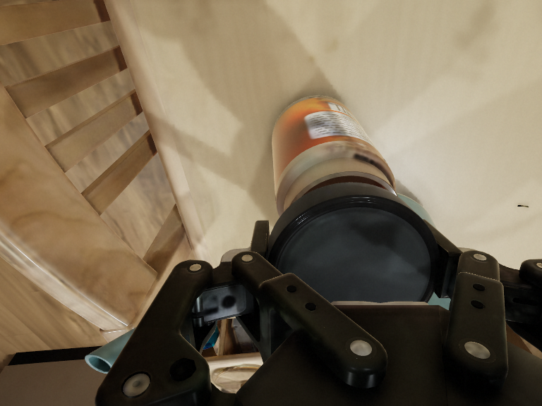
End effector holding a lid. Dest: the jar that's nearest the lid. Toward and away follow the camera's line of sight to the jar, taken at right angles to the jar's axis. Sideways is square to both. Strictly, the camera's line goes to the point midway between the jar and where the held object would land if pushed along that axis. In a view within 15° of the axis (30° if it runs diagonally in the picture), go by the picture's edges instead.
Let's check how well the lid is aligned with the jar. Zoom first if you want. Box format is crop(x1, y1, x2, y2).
crop(150, 80, 440, 370)
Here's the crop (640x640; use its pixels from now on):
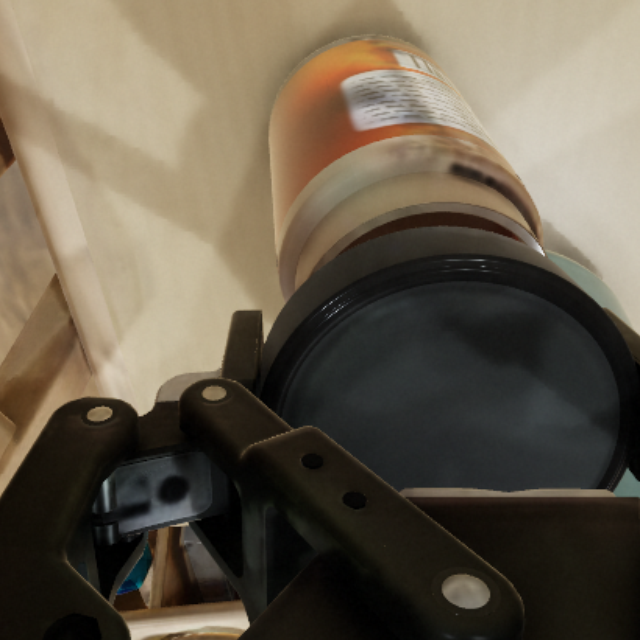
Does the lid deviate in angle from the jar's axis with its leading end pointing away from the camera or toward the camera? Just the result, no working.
Away
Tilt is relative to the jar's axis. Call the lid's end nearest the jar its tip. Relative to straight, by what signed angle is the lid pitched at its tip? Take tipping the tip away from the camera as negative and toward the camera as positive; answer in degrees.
-14°
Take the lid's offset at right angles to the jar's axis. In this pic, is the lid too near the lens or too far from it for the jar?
Too near
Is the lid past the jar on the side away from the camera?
No
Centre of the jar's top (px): (424, 312)
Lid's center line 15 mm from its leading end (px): (444, 429)
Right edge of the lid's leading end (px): (601, 337)
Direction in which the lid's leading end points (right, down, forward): [0.01, -0.35, 0.94]
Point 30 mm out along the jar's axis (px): (453, 394)
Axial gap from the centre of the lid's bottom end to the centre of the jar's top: 0.0345 m
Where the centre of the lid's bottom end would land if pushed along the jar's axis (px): (399, 294)
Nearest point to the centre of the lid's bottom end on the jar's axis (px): (458, 409)
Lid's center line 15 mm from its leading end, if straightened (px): (445, 444)
